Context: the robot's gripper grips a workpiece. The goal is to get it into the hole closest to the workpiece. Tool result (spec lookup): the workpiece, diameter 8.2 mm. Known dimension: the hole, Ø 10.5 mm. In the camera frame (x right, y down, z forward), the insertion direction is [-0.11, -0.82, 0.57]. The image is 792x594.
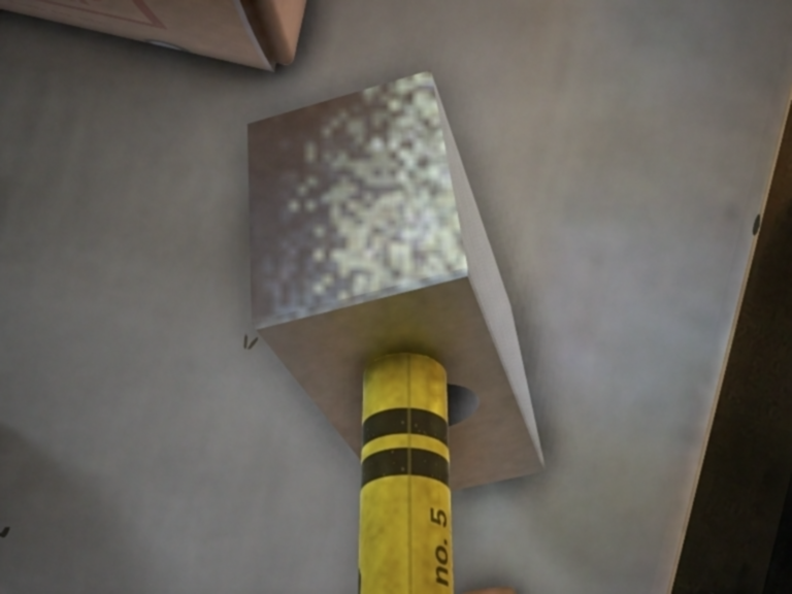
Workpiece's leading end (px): [404, 372]
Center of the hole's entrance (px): [430, 408]
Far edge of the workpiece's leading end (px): [408, 392]
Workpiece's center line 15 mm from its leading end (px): [405, 516]
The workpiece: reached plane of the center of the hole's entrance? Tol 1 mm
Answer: Yes
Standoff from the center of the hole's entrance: 0.5 mm
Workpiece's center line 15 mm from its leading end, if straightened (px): [423, 516]
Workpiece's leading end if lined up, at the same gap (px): [431, 412]
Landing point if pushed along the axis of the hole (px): [404, 368]
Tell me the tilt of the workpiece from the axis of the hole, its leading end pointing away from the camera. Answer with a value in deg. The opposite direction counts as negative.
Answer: +1
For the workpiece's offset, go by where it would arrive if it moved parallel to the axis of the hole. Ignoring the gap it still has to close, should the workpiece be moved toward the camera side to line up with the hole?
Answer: No
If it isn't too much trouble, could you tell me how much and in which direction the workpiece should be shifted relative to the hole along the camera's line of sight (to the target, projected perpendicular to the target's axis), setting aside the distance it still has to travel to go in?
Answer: 9.3 mm away from the camera
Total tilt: 6 degrees
